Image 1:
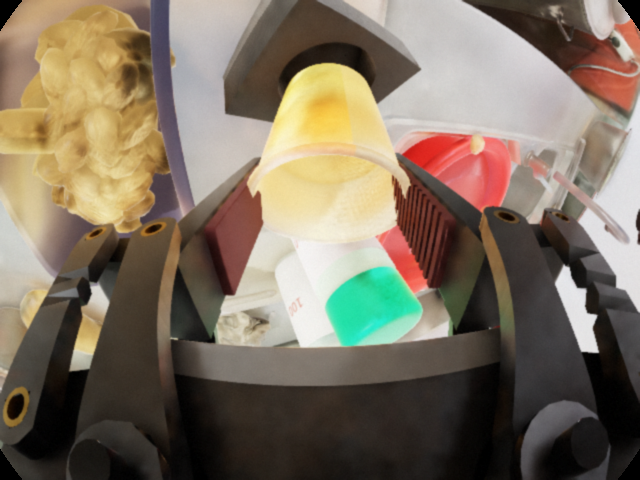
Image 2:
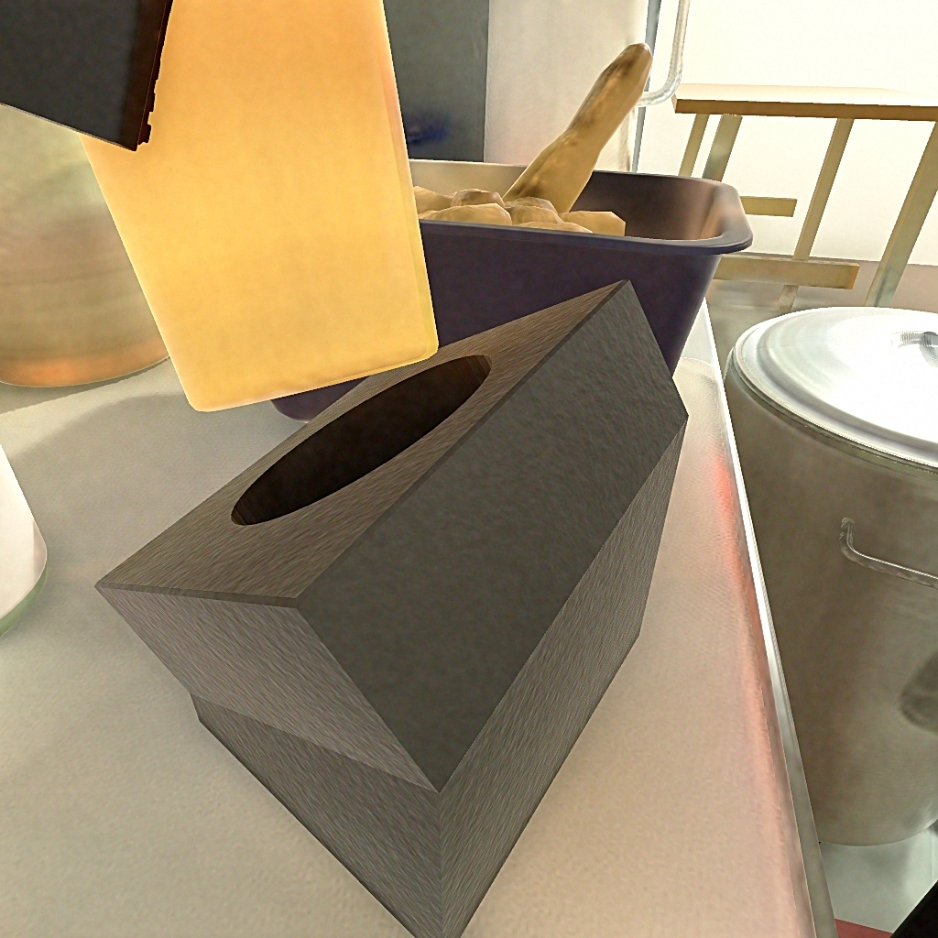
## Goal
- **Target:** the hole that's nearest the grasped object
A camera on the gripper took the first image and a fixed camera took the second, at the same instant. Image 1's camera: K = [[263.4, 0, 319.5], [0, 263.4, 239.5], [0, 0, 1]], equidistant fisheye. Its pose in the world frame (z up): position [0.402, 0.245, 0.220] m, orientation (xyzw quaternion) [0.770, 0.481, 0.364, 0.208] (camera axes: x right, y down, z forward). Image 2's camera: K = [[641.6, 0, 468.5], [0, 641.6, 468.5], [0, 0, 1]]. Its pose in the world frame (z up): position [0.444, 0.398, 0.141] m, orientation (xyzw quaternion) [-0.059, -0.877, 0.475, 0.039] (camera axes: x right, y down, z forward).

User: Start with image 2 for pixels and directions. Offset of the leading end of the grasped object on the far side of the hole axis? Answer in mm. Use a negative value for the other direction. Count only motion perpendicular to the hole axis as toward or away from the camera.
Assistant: 3.3

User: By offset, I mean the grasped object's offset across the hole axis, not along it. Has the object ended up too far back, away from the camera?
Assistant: Yes

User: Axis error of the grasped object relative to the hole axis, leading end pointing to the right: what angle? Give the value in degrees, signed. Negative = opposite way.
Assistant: -17

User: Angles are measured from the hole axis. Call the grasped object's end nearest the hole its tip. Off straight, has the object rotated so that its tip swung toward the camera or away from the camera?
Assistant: Toward the camera

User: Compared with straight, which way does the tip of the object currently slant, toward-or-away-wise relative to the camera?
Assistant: Toward the camera
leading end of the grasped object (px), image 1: (328, 98)
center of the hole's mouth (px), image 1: (328, 81)
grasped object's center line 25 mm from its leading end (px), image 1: (328, 127)
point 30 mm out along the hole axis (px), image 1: (343, 121)
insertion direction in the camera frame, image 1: [-0.23, -0.95, 0.21]
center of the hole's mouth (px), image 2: (361, 432)
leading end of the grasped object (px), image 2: (321, 383)
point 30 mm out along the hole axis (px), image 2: (267, 287)
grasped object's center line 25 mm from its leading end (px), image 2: (283, 248)
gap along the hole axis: 11.0 mm
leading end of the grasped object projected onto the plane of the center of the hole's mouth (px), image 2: (353, 432)
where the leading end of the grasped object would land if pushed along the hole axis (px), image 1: (323, 85)

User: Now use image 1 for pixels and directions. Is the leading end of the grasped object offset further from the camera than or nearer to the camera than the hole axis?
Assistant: further

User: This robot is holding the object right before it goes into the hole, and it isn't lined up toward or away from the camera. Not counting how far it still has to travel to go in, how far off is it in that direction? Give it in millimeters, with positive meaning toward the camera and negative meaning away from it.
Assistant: -1.6 mm
